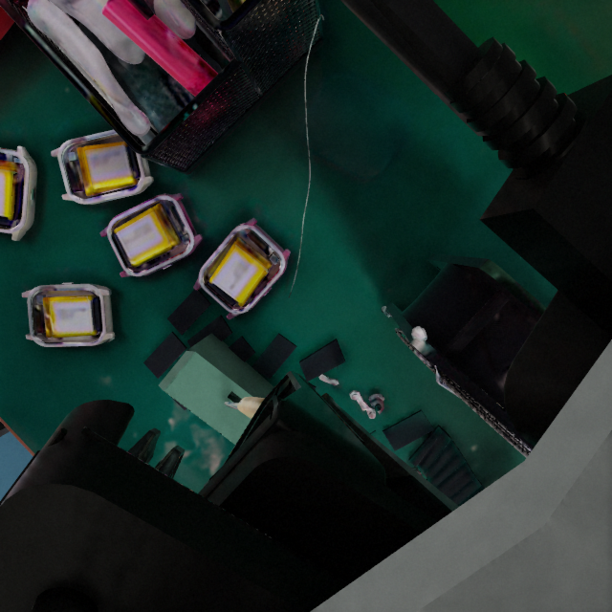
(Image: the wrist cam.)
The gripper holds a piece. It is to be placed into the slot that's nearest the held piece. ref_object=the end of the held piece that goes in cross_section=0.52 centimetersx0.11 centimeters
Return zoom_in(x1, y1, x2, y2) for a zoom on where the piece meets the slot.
zoom_in(190, 350, 290, 450)
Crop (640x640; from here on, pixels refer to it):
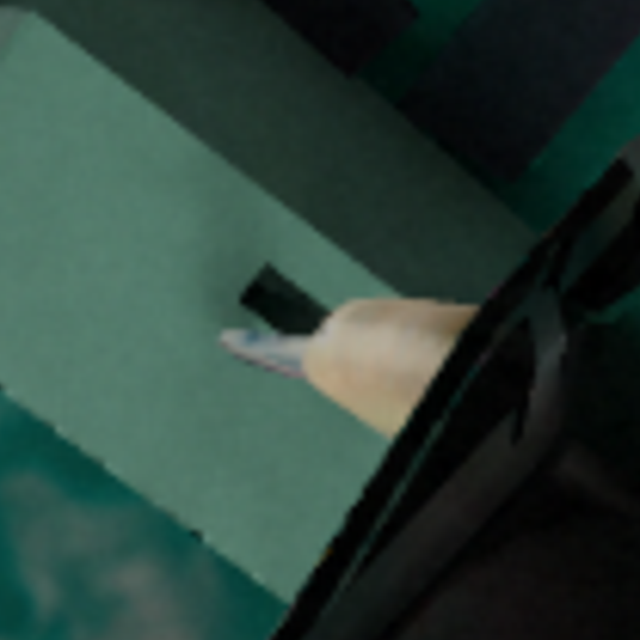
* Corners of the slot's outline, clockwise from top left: [266, 262], [349, 326], [320, 364], [236, 300]
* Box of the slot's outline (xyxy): [236, 262, 349, 364]
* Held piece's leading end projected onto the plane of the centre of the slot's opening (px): [232, 345]

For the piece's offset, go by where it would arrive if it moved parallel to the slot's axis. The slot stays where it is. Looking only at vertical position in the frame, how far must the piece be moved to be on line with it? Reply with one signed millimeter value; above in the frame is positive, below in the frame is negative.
+2.0 mm

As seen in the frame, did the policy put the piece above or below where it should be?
Below

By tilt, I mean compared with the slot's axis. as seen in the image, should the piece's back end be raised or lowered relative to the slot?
it should be lowered.

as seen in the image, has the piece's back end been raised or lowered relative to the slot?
it's been raised.
